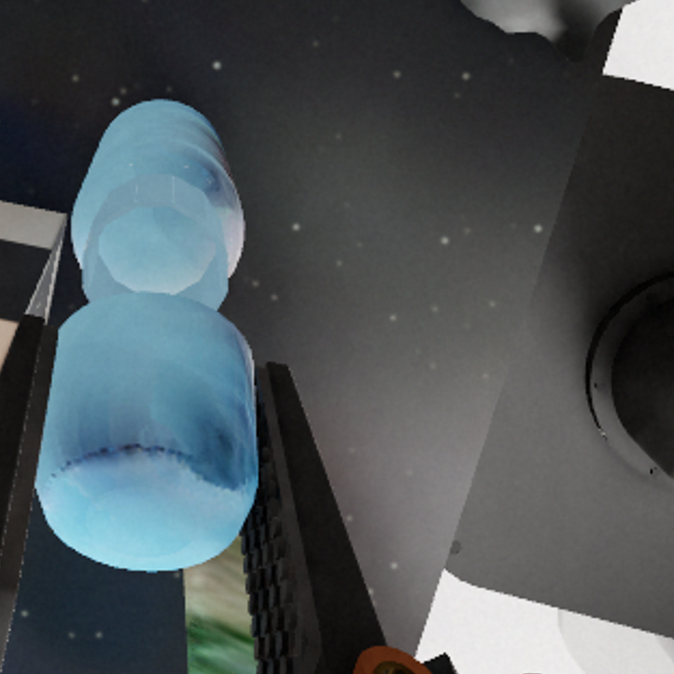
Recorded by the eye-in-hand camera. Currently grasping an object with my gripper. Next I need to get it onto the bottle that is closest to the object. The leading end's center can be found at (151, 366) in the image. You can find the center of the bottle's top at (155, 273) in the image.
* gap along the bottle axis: 31 mm
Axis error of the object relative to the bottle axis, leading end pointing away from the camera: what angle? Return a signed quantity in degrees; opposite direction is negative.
-26
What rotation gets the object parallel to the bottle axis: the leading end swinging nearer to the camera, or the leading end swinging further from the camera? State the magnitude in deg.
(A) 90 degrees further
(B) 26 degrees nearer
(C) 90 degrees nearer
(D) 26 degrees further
D
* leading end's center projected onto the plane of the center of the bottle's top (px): (153, 311)
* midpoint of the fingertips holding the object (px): (145, 389)
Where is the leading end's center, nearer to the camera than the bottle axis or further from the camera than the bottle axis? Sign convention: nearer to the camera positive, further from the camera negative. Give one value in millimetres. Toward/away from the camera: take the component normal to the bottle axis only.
-9
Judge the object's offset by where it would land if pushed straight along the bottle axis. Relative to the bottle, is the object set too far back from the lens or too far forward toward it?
Too far back from the lens, 9 mm.
